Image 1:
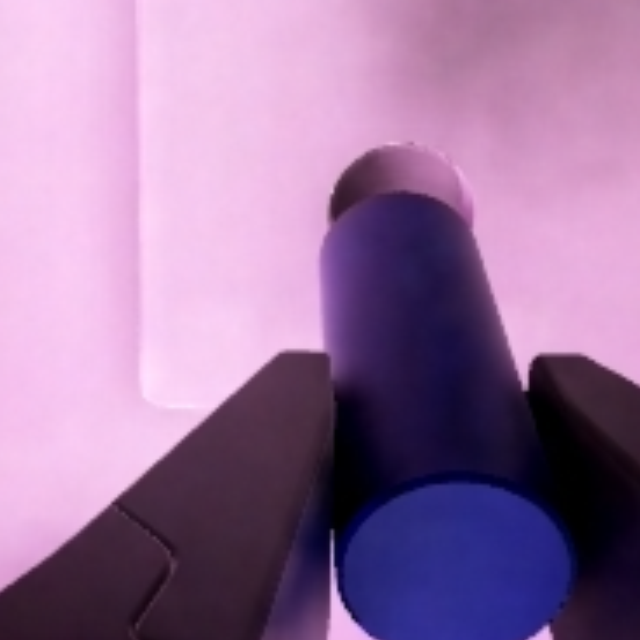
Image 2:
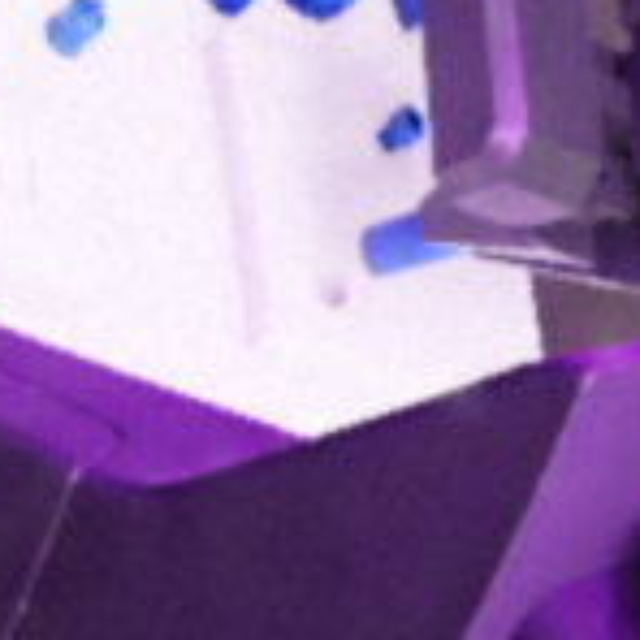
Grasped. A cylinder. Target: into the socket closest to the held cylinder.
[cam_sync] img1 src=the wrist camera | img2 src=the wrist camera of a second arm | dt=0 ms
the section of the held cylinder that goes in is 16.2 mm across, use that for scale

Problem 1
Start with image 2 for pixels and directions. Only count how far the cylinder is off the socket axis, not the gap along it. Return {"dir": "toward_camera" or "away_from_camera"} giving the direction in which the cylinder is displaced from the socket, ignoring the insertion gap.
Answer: {"dir": "toward_camera"}
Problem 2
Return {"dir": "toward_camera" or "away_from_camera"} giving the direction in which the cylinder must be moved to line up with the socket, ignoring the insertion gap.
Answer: {"dir": "away_from_camera"}
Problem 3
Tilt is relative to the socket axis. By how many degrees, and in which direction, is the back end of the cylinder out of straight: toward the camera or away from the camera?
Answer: 6.2°, toward the camera
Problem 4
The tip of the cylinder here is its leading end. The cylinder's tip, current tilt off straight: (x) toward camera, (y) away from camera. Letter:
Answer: y
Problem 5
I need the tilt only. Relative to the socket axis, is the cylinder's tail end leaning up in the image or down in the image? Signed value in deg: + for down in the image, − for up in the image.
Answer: 12.5
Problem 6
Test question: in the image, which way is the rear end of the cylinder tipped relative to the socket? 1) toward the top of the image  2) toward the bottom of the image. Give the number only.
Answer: 2
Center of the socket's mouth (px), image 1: [401, 215]
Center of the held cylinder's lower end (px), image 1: [398, 263]
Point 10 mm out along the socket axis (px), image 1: [406, 230]
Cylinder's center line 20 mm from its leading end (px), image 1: [413, 362]
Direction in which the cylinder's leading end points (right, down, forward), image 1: [0.04, -0.42, 0.91]
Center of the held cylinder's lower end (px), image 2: [375, 251]
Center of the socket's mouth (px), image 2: [330, 280]
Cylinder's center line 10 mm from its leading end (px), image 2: [397, 244]
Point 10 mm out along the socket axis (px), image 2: [351, 266]
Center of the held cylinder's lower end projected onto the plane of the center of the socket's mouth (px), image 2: [327, 283]
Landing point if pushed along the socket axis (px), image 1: [387, 224]
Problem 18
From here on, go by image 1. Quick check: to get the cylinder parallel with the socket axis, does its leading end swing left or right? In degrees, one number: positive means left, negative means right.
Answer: -1.0
